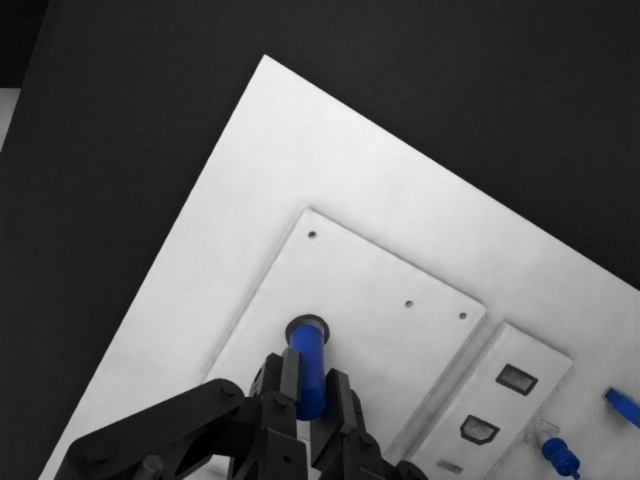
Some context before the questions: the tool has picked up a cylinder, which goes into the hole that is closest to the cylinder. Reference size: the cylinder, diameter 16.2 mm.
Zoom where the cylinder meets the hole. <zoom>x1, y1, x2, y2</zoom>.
<zoom>230, 300, 360, 430</zoom>
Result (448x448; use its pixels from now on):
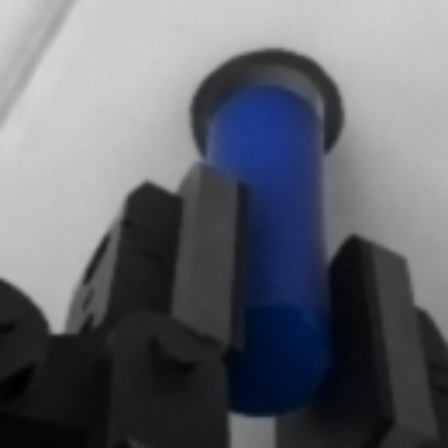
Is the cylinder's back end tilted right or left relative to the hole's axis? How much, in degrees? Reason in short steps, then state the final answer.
Leading end at [266, 135]
30 mm back along its center line: [262, 261]
If it were straight, that would be at [290, 254]
The difference has a component of 29.4 px left
At about 8.08 px/mm, that's 29.4 / 8.08 = 3.6 mm
Its back end leans asin(3.6 / 30) = 7° that way, so its leading end points right
Final answer: Left, 7 deg
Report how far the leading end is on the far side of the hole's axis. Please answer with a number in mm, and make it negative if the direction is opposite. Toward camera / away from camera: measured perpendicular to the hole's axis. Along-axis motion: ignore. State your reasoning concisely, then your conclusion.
Leading end at [266, 135], hole at [265, 118]
Gap along the axis ≈ 4.0 mm
Pushed straight in, it lands at [263, 121]
Its miss has a component of 2.4 px away from the camera
Scale that way ≈ 6.18 px/mm
Offset = 2.4 / 6.18 = 0.4 mm
Final answer: 0.4
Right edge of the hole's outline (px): [324, 105]
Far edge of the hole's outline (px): [276, 169]
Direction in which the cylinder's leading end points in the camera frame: [-0.01, -0.33, 0.94]
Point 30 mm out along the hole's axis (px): [290, 233]
